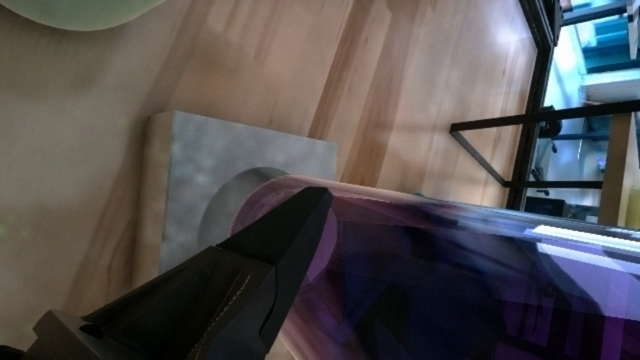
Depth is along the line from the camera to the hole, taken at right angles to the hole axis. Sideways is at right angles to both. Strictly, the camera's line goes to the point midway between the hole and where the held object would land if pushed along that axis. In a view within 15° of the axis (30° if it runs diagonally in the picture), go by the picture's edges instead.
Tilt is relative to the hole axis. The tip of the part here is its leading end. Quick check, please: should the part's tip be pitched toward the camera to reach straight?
Yes
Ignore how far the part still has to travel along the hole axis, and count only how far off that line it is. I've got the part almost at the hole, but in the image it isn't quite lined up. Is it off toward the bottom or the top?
top
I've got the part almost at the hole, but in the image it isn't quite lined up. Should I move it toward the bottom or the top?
bottom
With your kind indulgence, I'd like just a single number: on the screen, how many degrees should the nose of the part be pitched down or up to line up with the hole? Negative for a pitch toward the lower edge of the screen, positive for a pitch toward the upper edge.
-8°
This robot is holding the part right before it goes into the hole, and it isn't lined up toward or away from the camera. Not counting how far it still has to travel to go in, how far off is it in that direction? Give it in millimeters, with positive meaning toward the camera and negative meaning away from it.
-9 mm
